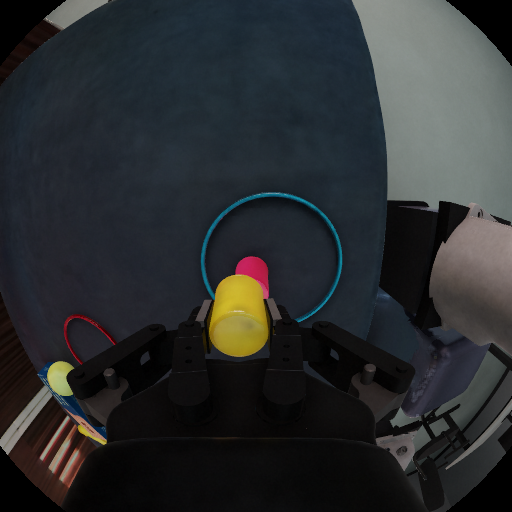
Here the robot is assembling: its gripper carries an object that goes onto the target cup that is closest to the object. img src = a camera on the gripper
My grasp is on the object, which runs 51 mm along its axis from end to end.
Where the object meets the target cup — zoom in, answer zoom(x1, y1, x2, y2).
zoom(180, 250, 290, 360)
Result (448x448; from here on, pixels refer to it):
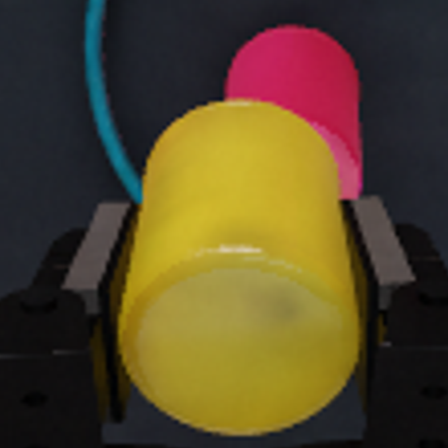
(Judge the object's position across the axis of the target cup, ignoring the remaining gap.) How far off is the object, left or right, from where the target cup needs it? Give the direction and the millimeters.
8.8 mm left
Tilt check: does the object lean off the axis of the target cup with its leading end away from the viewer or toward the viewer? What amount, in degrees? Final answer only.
0°
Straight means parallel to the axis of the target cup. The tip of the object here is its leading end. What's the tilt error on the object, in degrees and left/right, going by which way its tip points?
3° left
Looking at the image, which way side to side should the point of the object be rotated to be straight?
Right
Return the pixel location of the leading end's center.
[241, 190]
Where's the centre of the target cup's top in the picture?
[288, 184]
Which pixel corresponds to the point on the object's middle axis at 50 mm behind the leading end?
[239, 347]
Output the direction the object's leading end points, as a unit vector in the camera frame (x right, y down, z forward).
[-0.06, -0.27, 0.96]
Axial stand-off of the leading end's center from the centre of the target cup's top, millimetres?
2.6 mm
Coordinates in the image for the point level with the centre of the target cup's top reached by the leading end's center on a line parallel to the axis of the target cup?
[242, 184]
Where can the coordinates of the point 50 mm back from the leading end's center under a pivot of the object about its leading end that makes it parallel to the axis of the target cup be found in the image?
[218, 345]
